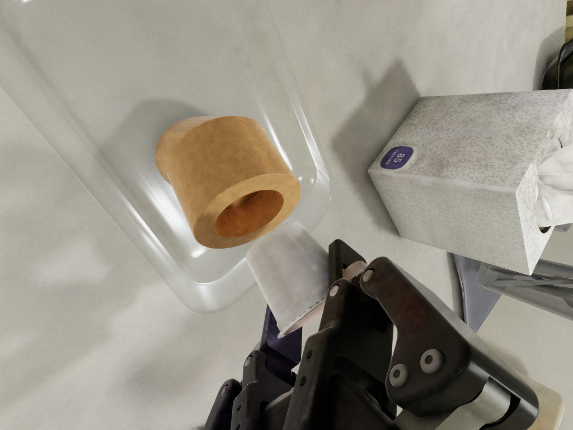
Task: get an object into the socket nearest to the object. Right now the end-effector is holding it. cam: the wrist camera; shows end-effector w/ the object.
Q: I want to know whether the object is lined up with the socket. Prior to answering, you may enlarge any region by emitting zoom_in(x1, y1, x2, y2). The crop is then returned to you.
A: zoom_in(170, 190, 360, 380)
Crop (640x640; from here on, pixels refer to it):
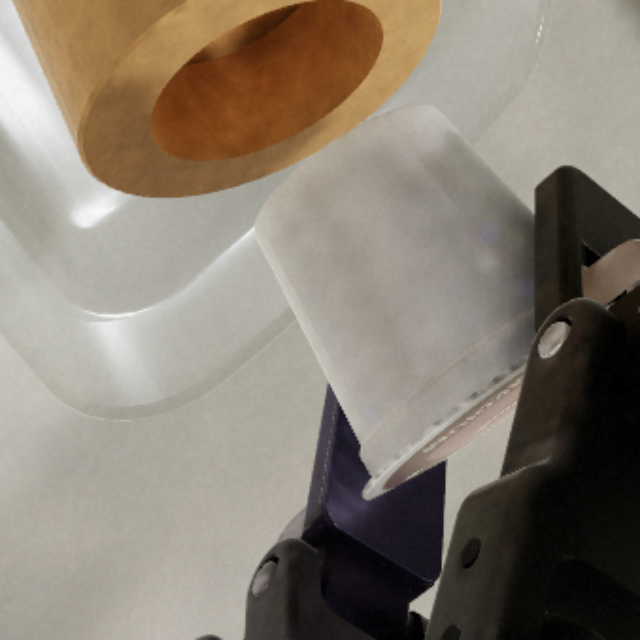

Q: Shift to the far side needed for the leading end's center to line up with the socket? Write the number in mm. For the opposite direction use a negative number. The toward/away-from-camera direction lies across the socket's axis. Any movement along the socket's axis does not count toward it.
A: -8.3

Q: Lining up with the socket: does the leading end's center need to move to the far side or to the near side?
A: Near side

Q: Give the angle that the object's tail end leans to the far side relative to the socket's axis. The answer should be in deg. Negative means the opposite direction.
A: 5

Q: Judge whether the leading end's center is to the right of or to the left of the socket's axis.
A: Right

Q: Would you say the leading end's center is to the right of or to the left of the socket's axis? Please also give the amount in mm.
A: 4.1 mm right
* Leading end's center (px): (349, 174)
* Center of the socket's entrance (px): (270, 84)
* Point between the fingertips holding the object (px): (486, 295)
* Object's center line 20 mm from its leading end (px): (417, 274)
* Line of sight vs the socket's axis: 61°
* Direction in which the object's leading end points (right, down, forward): [-0.55, -0.76, 0.35]
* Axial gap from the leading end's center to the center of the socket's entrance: 17.1 mm
